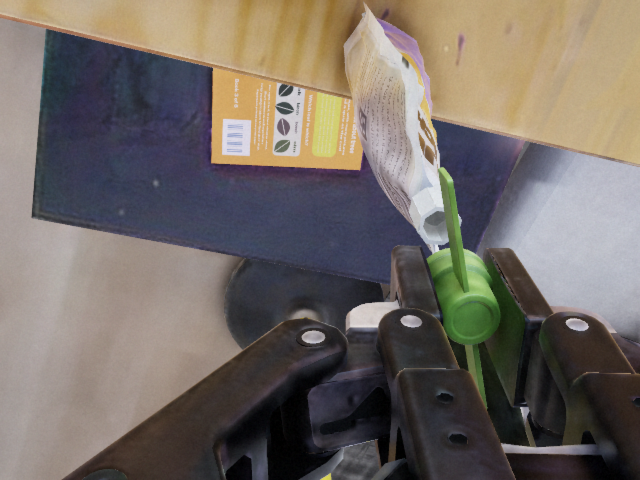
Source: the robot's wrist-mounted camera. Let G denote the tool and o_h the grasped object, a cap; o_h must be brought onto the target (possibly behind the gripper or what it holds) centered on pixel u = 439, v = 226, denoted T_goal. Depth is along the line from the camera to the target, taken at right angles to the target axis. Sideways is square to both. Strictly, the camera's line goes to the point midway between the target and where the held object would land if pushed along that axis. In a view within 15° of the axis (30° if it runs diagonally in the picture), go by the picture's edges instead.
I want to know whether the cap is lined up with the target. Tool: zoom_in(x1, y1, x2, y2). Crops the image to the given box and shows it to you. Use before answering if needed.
zoom_in(350, 180, 530, 360)
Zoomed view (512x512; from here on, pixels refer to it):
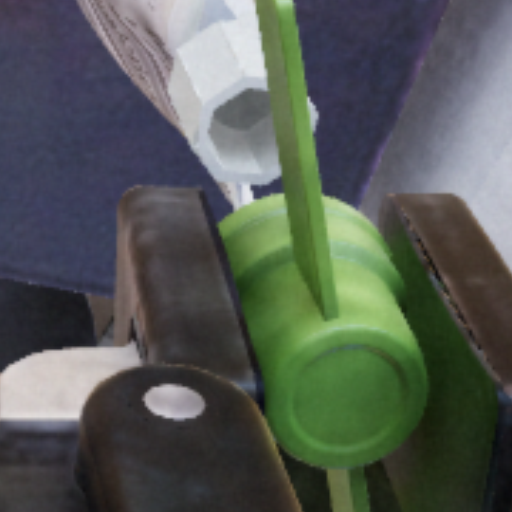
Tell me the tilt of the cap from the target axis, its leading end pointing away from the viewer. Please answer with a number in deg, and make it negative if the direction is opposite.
7
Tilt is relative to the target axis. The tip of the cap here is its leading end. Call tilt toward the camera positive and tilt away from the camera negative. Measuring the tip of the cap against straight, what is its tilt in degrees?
-7°
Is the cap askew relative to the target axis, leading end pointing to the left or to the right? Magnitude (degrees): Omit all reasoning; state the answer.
left, 3°
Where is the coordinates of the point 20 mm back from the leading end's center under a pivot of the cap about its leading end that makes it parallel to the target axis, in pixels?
(348, 428)
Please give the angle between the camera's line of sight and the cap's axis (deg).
30°
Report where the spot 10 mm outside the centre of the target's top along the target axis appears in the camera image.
(279, 183)
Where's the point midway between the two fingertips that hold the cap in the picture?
(278, 291)
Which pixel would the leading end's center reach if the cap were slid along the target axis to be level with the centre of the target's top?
(223, 144)
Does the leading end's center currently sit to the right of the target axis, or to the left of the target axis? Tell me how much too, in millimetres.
left, 3.2 mm
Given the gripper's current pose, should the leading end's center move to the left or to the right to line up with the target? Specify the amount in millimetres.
right, 3.2 mm
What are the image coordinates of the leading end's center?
(285, 286)
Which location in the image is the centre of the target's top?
(254, 131)
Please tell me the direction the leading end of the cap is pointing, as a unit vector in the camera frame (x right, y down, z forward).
[-0.07, -0.39, 0.92]
